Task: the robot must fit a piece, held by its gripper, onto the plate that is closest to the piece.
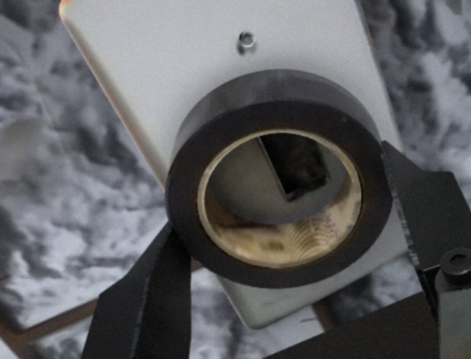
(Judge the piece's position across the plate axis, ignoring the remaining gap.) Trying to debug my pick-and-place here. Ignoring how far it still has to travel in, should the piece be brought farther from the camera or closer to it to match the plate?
Closer

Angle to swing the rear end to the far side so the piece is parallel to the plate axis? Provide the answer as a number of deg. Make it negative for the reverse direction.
-1

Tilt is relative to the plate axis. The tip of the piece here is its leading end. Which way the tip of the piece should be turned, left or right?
It should be turned to the left.

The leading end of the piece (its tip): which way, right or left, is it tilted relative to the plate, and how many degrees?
Right, 7°
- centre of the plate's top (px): [277, 144]
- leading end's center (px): [277, 166]
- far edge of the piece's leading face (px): [302, 247]
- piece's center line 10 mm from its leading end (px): [278, 186]
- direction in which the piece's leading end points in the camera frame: [-0.05, -0.53, 0.84]
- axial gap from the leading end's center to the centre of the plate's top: 4.9 mm
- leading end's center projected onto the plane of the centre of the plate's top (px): [275, 158]
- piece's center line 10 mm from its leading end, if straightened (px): [283, 184]
